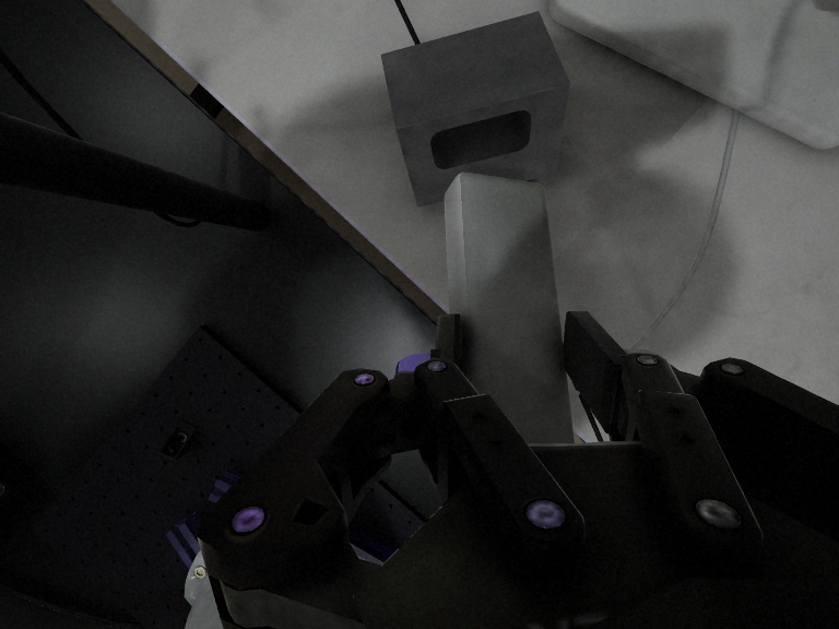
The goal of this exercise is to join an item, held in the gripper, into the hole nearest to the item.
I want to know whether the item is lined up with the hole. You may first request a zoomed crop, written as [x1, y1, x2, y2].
[230, 30, 750, 550]
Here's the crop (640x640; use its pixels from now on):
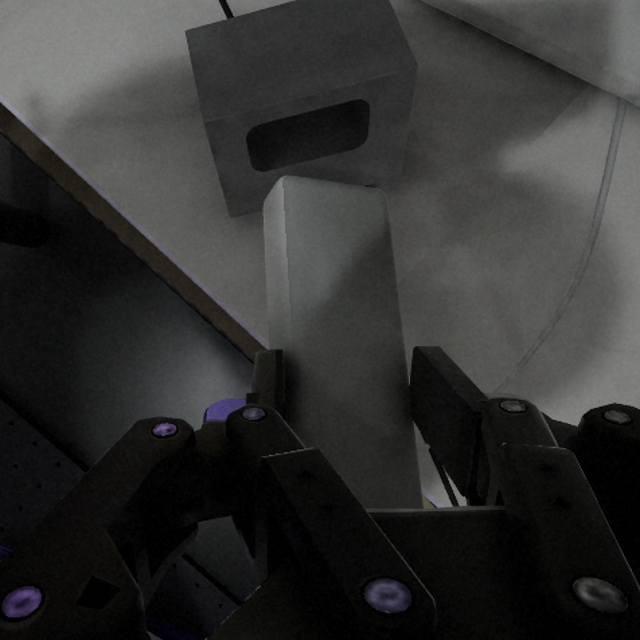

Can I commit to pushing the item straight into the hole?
No. Swing the item's tail end 10° to the right and 5° nearer to the camera, pivoting on its leading end. Turn it 25° anticlockwise, as seen from its tail end. Then slide it straight in.

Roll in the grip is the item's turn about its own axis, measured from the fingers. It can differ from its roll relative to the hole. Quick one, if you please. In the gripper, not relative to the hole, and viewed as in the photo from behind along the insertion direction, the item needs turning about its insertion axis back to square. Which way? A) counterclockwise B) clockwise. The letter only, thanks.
A

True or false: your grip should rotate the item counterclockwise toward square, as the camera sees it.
True

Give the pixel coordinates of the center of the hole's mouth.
[308, 137]

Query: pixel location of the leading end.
[324, 192]

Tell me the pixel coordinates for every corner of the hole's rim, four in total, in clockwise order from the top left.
[243, 128], [370, 95], [367, 145], [252, 174]

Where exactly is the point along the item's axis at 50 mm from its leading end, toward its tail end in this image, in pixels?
[335, 332]

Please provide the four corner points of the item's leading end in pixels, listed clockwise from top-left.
[281, 169], [386, 185], [361, 211], [263, 198]

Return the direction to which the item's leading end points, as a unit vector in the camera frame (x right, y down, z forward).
[-0.03, -0.96, 0.28]

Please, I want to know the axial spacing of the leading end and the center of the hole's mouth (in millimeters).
25 mm

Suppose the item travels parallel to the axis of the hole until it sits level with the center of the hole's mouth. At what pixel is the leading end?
[307, 136]
